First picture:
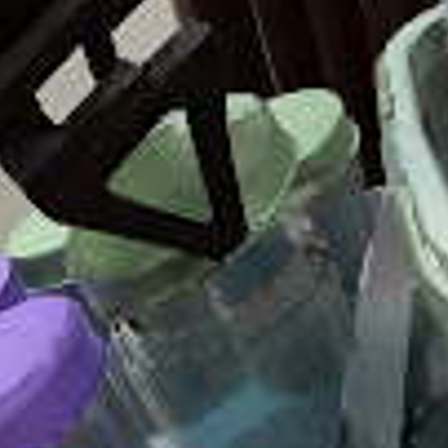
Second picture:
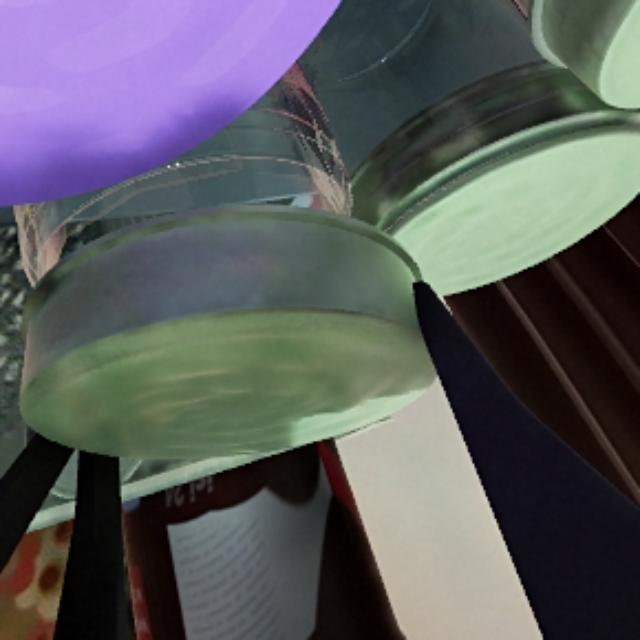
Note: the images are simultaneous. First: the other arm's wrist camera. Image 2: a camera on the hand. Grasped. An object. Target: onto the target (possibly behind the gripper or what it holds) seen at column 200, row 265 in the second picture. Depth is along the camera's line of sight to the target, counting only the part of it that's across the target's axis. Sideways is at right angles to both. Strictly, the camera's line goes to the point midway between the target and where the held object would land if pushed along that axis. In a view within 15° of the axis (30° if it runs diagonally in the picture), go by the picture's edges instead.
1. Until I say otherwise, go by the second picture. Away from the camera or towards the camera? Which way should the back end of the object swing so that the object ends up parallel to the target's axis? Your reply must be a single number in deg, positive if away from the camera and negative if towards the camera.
11
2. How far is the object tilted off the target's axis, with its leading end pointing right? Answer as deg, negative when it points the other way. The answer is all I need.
8
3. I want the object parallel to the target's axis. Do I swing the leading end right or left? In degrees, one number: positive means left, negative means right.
8
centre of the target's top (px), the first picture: [208, 266]
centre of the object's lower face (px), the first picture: [187, 215]
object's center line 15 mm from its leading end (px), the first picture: [167, 186]
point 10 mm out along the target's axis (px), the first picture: [199, 244]
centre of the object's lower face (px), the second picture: [226, 337]
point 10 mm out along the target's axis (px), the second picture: [209, 297]
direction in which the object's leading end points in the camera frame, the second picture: [-0.10, -0.80, 0.59]
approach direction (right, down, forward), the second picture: [-0.25, -0.87, 0.42]
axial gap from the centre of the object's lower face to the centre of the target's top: 22.2 mm
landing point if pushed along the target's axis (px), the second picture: [205, 262]
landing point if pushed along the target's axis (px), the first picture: [207, 265]
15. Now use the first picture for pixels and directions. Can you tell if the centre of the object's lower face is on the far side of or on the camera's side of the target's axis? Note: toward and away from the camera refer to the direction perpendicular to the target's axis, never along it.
far side
